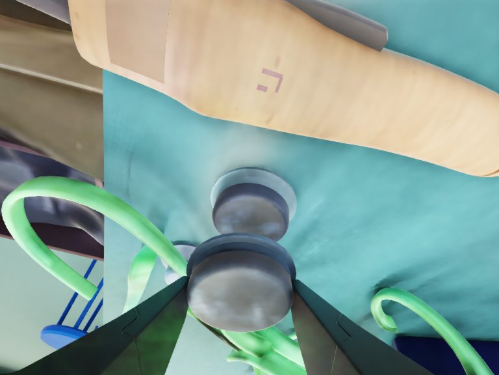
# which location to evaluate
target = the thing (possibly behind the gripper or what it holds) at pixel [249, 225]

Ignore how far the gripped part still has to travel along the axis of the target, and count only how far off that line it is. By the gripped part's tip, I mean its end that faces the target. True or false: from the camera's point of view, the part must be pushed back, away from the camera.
False
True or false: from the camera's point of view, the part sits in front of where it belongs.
False
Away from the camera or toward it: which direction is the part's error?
Away from the camera.
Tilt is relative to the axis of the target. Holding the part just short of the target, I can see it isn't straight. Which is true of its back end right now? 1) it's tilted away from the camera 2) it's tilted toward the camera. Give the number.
2
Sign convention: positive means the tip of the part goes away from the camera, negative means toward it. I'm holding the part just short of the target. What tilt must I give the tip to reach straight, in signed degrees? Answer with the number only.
-8
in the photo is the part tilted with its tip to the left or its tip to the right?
left
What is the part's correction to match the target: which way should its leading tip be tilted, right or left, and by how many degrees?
Right, 5 degrees
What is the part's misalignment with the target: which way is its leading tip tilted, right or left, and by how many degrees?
Left, 5 degrees
